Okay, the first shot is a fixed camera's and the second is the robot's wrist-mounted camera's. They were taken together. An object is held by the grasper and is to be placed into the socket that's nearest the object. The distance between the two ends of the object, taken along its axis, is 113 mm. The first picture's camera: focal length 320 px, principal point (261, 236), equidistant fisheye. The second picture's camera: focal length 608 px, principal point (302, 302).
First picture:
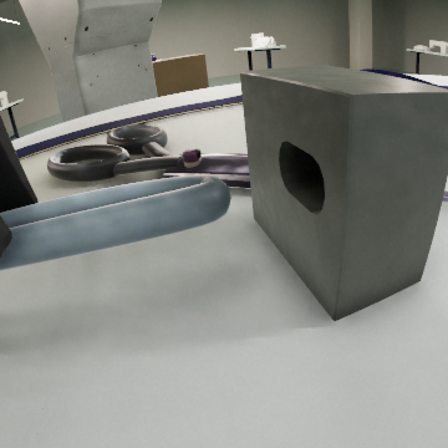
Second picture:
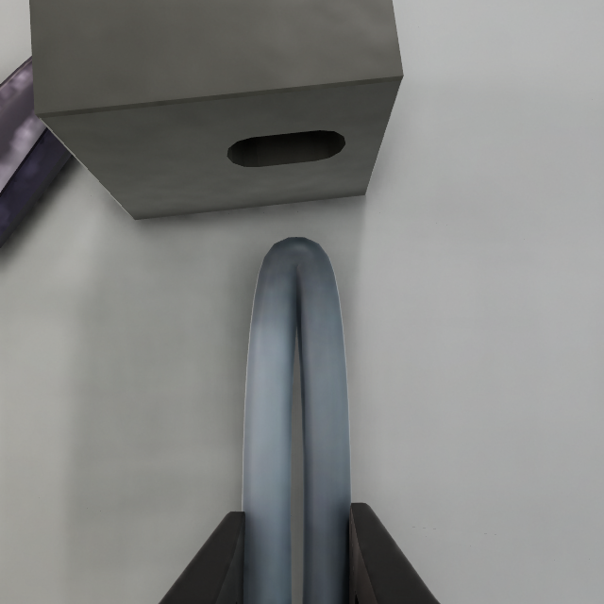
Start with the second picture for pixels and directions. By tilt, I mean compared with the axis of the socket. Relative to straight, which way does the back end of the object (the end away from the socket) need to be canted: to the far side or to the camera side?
Far side
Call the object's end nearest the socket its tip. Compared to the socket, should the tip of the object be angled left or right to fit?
Left.
